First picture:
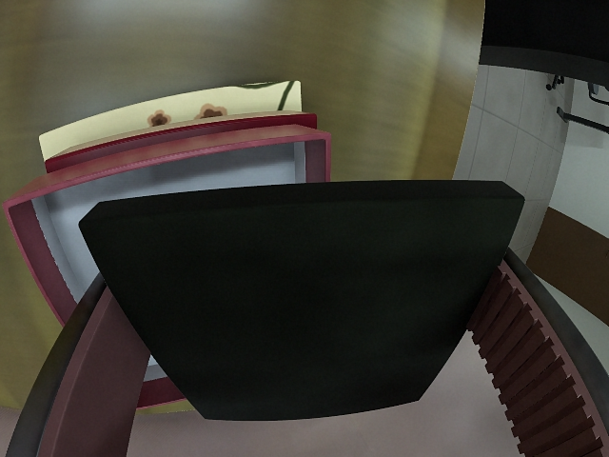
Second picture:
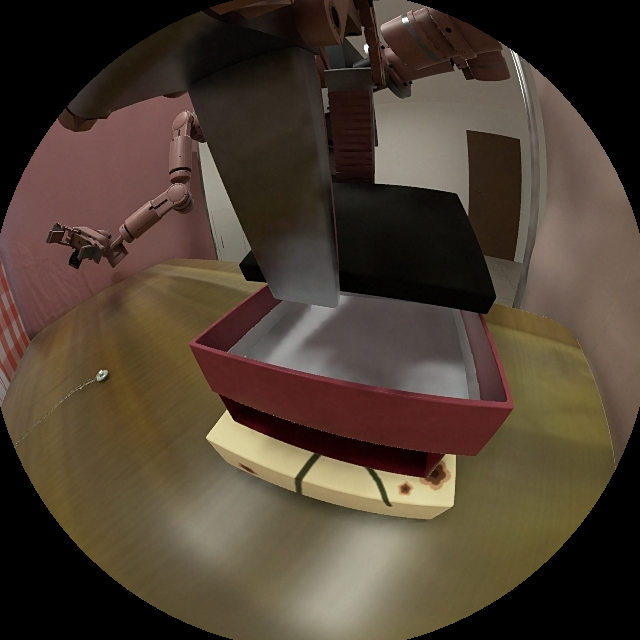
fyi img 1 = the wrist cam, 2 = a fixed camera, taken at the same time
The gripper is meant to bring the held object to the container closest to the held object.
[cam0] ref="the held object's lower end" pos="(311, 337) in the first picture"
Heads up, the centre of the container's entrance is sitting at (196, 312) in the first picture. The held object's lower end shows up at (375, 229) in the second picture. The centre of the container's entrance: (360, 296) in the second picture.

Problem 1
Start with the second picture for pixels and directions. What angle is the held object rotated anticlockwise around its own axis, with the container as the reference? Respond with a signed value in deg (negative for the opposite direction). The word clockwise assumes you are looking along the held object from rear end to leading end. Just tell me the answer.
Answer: 1

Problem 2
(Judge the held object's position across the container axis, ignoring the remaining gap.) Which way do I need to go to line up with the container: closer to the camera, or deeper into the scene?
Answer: Closer to the camera.

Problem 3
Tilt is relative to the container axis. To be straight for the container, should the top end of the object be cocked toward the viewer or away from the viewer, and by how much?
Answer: Away from the viewer, 21°
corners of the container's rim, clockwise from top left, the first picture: (6, 206), (327, 137), (322, 355), (132, 409)
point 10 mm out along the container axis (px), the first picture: (202, 338)
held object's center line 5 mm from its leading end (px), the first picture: (313, 354)
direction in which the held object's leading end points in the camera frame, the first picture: [-0.08, -0.53, 0.84]
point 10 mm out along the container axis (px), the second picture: (359, 268)
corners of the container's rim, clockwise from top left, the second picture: (192, 342), (302, 260), (458, 271), (509, 403)
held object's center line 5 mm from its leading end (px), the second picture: (375, 219)
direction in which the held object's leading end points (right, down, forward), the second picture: [0.15, 0.61, 0.78]
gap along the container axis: 19 mm
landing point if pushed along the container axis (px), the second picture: (375, 272)
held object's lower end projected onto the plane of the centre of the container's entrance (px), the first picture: (282, 291)

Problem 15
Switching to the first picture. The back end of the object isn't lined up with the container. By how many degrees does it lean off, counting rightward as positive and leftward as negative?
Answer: -21°

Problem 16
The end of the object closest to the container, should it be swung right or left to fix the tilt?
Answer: It should be swung left.
